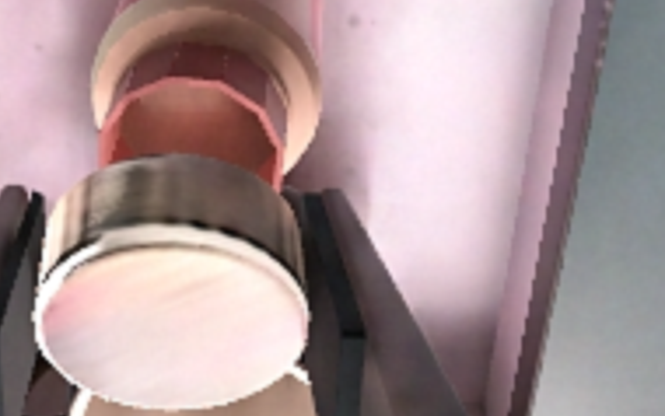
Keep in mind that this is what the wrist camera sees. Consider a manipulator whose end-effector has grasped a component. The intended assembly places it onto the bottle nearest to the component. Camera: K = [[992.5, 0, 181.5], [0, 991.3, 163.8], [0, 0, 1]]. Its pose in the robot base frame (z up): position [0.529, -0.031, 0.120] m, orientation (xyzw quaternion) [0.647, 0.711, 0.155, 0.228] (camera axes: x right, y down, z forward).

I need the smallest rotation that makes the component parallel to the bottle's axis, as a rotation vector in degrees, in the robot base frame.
[7, -12, 0]
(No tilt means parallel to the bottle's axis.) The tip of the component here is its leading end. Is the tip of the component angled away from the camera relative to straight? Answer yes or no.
no
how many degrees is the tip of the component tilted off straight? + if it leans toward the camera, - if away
+11°
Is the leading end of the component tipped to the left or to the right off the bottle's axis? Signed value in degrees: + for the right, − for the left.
-9
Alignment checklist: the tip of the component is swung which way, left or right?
left
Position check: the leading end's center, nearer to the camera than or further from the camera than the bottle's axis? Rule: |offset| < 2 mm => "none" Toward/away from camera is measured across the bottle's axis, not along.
none
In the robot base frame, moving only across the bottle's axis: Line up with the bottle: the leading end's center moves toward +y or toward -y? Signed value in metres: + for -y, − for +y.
0.0003
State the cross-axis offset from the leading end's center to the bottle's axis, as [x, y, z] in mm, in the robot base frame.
[0.5, -0.3, 0.0]
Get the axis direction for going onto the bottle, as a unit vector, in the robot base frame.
[0.00, 0.00, -1.00]
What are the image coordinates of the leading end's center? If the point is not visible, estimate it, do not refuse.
(173, 241)
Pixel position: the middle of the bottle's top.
(189, 161)
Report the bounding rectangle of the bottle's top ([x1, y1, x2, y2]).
[98, 77, 284, 238]
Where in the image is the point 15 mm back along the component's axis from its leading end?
(172, 315)
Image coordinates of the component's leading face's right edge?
(296, 255)
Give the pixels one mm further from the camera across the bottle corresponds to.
4.6
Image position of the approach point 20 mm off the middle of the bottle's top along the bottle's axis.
(175, 223)
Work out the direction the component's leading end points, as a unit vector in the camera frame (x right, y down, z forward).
[0.01, -0.69, 0.73]
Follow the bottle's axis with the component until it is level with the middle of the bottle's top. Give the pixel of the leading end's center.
(191, 159)
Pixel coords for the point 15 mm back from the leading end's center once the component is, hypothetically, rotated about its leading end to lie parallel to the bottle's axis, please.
(160, 300)
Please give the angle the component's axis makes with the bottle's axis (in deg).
14°
